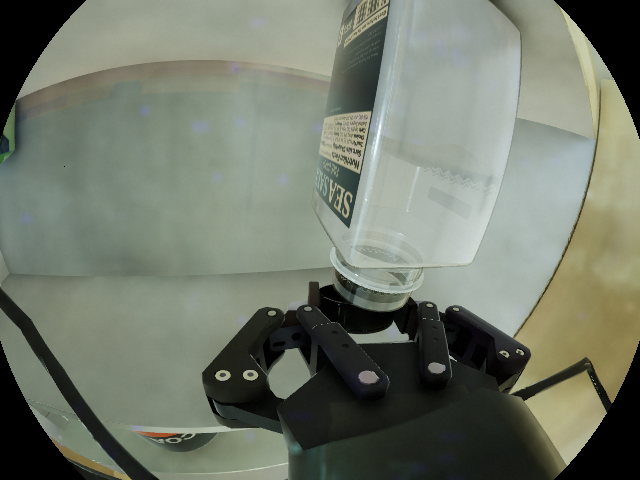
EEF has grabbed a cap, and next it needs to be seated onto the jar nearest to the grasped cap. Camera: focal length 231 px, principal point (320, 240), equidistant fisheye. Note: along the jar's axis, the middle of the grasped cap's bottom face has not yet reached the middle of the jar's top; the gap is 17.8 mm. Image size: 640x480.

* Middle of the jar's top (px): (370, 284)
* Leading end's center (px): (357, 292)
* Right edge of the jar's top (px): (408, 296)
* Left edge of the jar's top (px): (332, 272)
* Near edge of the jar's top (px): (363, 309)
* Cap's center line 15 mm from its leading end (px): (355, 312)
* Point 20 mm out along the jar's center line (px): (362, 309)
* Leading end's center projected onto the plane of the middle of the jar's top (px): (363, 271)
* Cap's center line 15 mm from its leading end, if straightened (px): (352, 308)
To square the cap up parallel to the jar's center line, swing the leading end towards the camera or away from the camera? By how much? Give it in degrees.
Towards, 19°
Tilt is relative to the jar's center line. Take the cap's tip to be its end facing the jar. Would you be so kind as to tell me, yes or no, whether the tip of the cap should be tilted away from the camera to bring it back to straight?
No
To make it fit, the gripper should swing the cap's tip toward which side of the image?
Right
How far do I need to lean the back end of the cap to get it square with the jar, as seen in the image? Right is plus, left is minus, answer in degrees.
-12°
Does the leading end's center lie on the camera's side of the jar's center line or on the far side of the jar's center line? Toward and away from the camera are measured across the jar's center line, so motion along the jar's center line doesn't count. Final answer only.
Far side
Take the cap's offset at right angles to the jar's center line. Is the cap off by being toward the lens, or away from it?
Away from the lens, 12.9 mm.
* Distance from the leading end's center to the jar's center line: 14.6 mm
